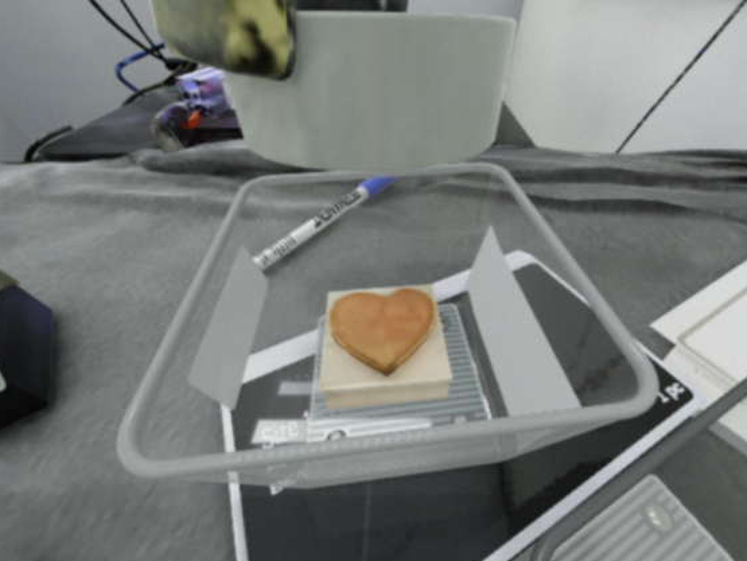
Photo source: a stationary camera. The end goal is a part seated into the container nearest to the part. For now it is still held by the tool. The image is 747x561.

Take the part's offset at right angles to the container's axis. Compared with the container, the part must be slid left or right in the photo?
Right

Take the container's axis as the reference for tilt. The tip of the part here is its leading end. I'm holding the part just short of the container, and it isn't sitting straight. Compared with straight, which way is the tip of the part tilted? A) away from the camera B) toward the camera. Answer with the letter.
B

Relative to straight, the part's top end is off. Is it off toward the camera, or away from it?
away

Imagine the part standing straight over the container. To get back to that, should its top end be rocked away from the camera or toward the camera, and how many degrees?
Toward the camera, 6.7 degrees.

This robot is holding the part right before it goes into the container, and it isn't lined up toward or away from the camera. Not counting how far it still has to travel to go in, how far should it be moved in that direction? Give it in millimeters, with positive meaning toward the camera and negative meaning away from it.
+9.0 mm

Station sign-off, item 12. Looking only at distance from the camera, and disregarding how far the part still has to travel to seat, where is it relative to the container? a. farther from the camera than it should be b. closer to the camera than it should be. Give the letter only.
a

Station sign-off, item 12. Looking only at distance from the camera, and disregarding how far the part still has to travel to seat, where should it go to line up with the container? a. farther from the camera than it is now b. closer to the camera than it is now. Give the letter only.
b

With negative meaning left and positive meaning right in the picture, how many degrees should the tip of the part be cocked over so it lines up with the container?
1.5°

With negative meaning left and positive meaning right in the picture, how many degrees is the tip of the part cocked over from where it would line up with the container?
-1.5°
